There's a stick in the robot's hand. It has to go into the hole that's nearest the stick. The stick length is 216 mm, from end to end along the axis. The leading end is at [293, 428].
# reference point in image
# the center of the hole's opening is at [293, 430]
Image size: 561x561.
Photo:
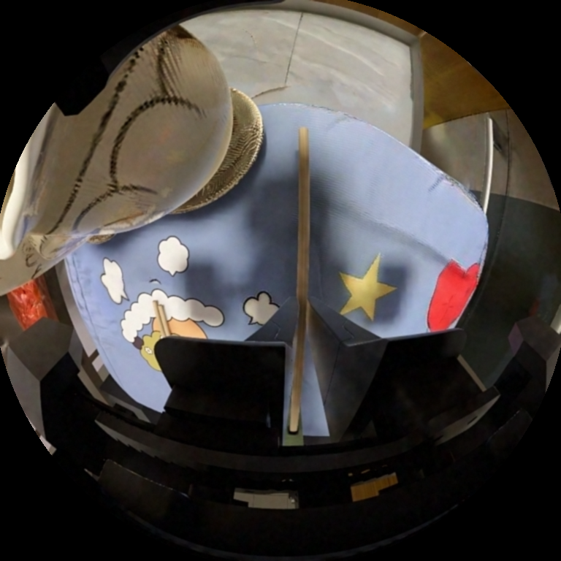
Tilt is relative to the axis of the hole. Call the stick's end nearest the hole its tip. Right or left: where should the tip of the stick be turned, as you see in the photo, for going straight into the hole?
left
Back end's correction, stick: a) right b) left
a
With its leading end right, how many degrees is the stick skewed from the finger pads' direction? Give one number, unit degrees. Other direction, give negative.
0
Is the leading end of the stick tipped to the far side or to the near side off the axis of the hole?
near side
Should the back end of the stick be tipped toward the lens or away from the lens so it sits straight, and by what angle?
Toward the lens, 5°
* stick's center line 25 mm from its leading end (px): [294, 414]
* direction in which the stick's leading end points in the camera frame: [0.00, 0.96, 0.29]
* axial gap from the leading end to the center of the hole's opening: 1.5 mm
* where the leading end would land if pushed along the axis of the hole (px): [293, 429]
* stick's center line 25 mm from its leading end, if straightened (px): [297, 417]
